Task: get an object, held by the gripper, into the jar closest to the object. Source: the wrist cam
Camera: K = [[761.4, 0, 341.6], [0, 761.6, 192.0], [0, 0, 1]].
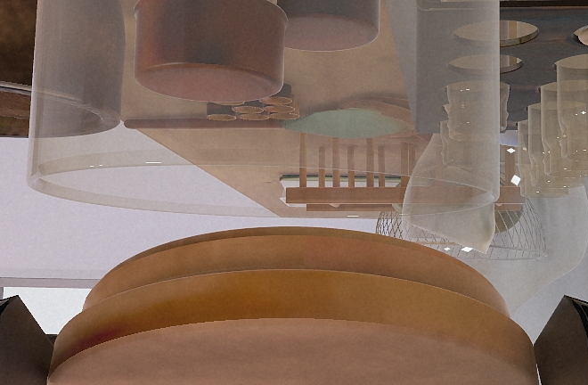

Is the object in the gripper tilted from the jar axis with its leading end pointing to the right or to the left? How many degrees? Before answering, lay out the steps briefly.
Leading end at (299, 322)
10 mm back along its center line: (297, 365)
If it were straight, that would be at (297, 367)
The difference has a component of 0.4 px to the left
At about 4.51 px/mm, that's 0.4 / 4.51 = 0.1 mm
Its tail end leans asin(0.1 / 10) = 1° that way, so its leading end points to the right
=> right, 1°
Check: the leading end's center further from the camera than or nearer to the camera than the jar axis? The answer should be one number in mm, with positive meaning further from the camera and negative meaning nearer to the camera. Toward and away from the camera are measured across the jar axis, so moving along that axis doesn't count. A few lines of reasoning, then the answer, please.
Leading end at (299, 322), jar at (269, 198)
Gap along the axis ≈ 27.0 mm
Pushed straight in, it lands at (302, 203)
Its miss has a component of 4.3 px further from the camera
Scale that way ≈ 0.47 px/mm
Offset = 4.3 / 0.47 = 9.1 mm
=> 9.1
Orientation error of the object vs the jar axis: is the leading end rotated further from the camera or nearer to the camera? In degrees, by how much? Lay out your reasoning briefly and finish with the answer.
If it were straight, the object would be seen about 93° from end-on
It's seen about 68° from end-on
Its tail end leans 93 - 68 = 25° nearer to the camera, so its leading end points further from the camera
=> further, 25°
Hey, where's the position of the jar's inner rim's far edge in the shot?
(272, 216)
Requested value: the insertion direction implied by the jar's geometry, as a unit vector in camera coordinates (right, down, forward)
[0.02, -0.99, 0.12]
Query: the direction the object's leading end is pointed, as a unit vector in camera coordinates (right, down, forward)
[-0.01, -0.85, 0.52]
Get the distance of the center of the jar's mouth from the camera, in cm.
16.6 cm
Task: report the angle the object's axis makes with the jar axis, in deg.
25°
